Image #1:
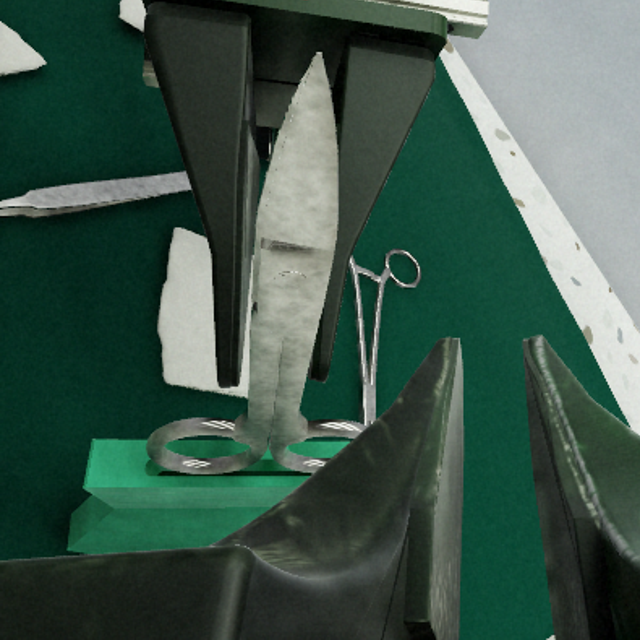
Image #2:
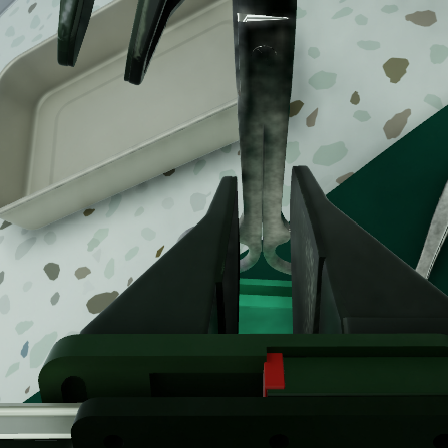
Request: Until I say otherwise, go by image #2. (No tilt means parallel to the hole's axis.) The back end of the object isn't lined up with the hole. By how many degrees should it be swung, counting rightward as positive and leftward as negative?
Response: +2.5°

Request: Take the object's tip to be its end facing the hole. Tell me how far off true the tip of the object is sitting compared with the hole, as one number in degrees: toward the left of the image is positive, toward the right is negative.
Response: -2.5°

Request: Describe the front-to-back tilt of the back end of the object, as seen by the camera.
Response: Leaning toward the camera

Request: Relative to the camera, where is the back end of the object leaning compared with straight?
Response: Toward the camera

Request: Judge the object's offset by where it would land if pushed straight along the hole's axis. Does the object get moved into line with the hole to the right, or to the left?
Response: right

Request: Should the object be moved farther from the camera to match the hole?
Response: No
